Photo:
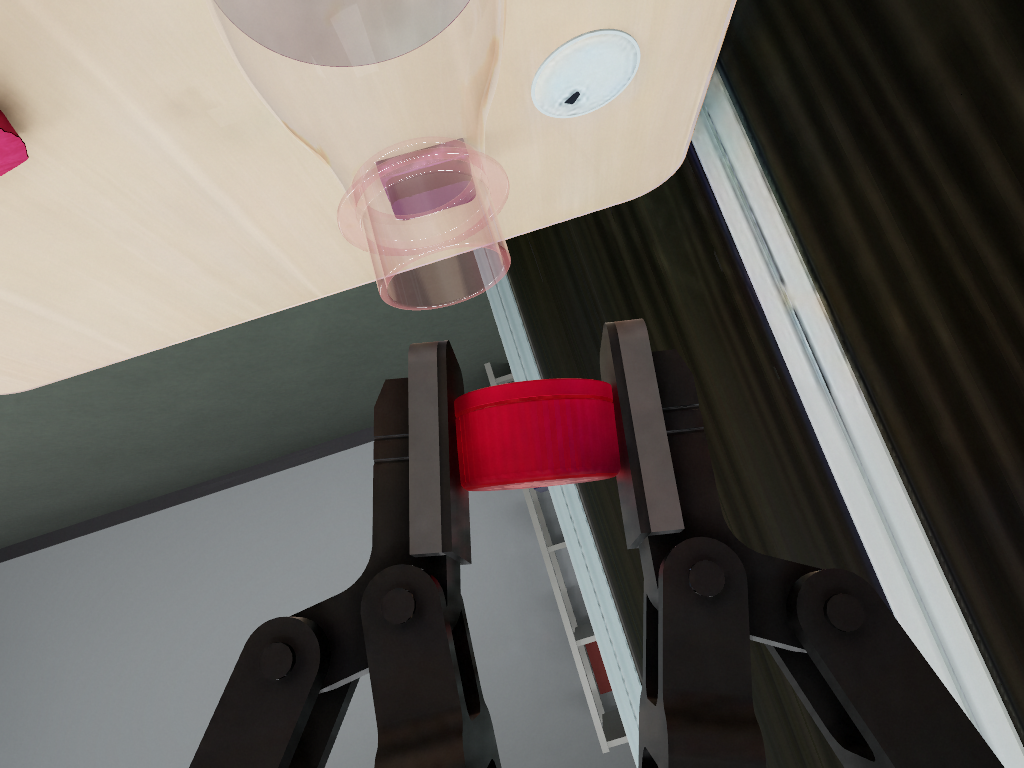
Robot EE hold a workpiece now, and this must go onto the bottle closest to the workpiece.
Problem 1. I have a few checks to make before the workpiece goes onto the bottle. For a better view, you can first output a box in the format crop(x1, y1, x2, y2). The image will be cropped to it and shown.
crop(310, 200, 670, 560)
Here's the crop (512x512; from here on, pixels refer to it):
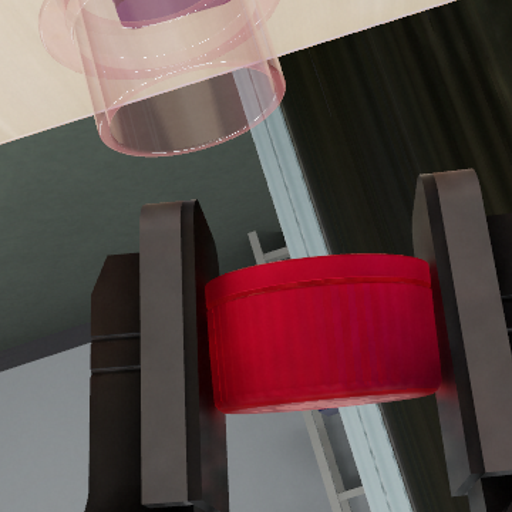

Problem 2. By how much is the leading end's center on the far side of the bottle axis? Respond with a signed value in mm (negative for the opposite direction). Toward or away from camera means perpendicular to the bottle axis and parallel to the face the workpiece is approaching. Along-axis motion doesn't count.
7.1

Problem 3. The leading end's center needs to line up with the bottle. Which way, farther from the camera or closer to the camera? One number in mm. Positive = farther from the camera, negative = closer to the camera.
-7.1

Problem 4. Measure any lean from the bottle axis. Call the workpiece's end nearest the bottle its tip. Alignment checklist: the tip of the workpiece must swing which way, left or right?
left

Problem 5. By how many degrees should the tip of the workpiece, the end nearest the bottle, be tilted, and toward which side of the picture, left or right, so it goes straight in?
11.8° to the left

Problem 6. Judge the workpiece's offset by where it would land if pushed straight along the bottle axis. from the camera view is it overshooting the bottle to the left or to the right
to the right

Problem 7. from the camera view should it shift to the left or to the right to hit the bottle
to the left

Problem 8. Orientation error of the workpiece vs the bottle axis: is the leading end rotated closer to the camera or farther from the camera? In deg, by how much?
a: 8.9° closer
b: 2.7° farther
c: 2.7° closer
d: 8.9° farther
c

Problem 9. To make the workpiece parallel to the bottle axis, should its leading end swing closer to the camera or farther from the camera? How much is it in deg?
farther, 2.7°

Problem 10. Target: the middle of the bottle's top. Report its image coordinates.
(194, 113)

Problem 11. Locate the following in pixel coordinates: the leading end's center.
(316, 278)

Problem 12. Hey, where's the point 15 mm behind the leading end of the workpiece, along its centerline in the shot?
(328, 394)

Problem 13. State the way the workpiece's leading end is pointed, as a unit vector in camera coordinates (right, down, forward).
[-0.09, -0.98, 0.20]

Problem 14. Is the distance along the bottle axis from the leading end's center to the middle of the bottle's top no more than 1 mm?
no

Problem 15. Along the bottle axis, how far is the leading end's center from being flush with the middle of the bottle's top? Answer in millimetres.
24.0 mm

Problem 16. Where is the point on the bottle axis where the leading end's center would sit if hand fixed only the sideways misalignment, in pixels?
(246, 287)

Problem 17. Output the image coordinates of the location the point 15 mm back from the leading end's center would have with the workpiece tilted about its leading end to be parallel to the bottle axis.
(352, 389)

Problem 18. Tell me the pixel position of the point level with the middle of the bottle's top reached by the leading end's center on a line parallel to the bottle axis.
(264, 115)
